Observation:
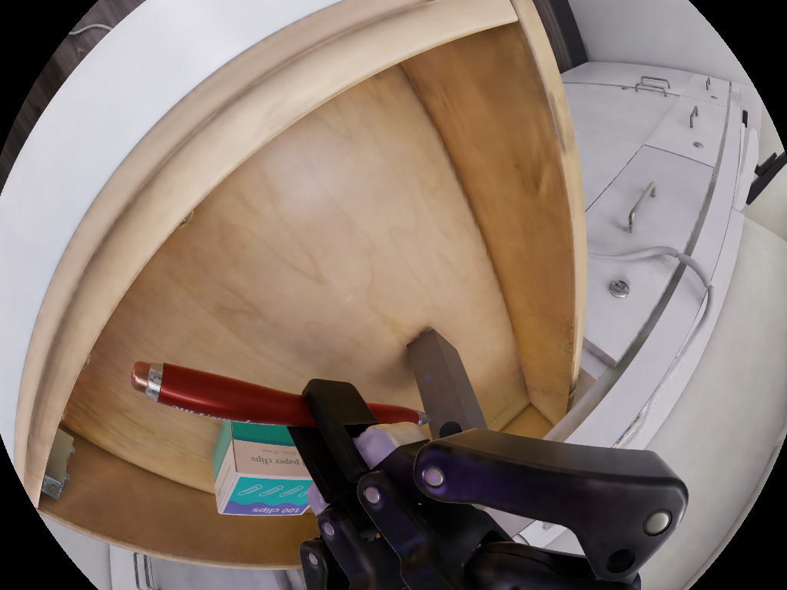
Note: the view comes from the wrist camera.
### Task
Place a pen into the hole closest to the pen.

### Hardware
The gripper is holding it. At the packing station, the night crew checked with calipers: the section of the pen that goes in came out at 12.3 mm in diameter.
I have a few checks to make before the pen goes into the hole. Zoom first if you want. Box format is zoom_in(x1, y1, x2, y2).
zoom_in(350, 340, 480, 470)
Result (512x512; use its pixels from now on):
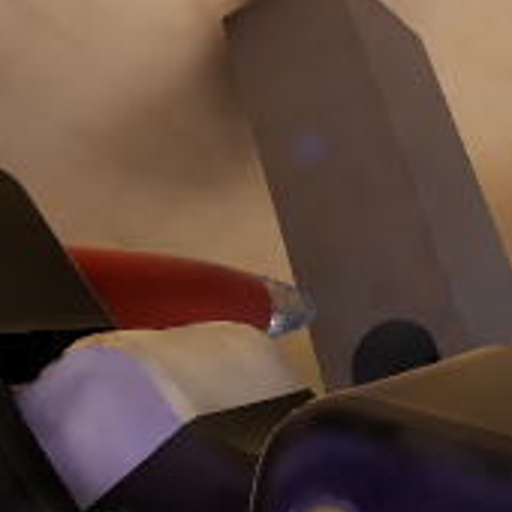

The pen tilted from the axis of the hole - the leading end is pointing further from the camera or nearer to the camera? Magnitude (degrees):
further, 1 degree

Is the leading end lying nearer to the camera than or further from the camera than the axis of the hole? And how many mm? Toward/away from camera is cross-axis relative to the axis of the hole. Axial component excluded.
further, 2.2 mm

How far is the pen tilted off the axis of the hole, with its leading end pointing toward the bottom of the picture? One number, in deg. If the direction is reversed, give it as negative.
-10

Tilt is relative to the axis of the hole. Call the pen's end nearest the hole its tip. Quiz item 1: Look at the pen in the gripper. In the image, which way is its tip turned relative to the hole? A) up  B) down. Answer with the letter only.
A

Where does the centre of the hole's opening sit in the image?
(394, 365)

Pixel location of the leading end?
(304, 310)

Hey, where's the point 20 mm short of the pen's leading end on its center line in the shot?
(219, 308)

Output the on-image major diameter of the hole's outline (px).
97 px

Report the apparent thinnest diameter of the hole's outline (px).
86 px

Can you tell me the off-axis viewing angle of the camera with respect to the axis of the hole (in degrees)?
26 degrees

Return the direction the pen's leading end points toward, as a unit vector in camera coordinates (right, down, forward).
[0.61, 0.35, 0.71]

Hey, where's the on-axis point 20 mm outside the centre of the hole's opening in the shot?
(335, 347)

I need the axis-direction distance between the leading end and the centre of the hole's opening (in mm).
27.8 mm

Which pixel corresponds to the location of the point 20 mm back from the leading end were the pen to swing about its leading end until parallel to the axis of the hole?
(225, 281)
